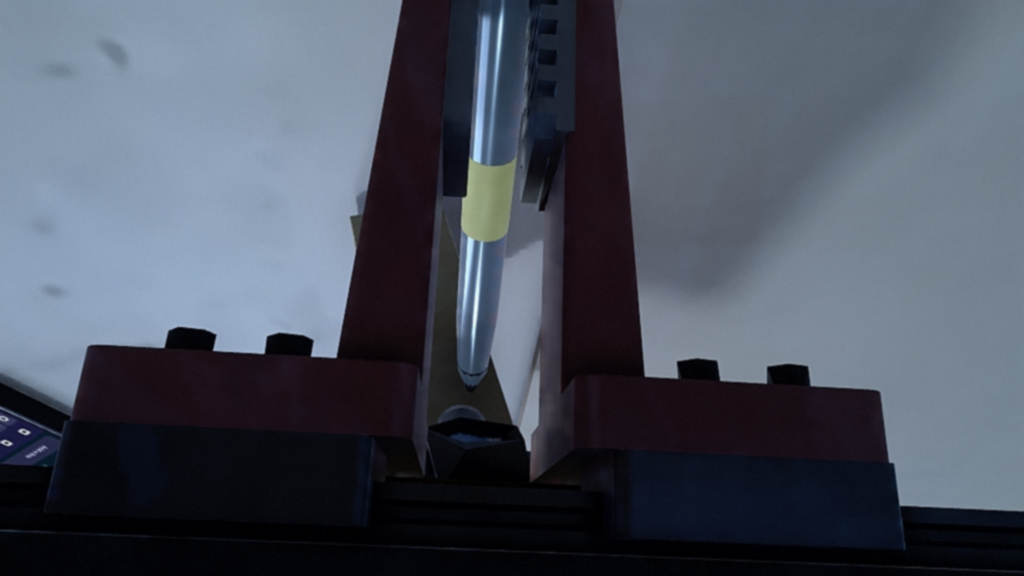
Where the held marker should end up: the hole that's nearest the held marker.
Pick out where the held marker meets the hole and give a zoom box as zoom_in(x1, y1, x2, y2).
zoom_in(350, 300, 550, 500)
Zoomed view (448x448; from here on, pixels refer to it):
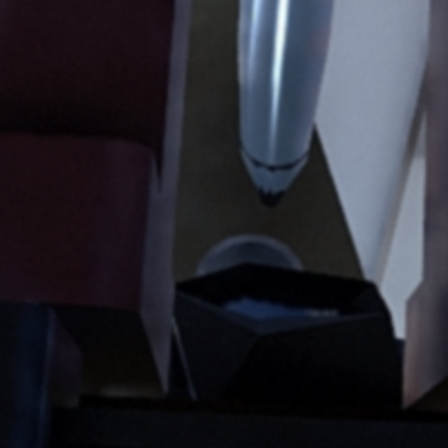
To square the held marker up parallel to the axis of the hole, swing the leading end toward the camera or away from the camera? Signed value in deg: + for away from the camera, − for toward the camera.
-1
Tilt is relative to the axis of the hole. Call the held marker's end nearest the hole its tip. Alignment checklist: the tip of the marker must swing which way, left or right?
right
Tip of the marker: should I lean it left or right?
Right.
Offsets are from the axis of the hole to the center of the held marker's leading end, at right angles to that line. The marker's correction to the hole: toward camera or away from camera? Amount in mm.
Toward camera, 7.9 mm.
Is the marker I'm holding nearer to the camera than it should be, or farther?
It's farther than it should be.
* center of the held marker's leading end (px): (270, 198)
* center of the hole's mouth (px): (249, 279)
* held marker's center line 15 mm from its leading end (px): (278, 109)
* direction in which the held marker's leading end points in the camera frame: [-0.09, 0.68, 0.72]
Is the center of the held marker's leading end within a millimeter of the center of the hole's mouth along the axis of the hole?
no
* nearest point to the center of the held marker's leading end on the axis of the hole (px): (249, 262)
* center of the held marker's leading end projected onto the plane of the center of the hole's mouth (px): (270, 215)
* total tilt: 3 deg
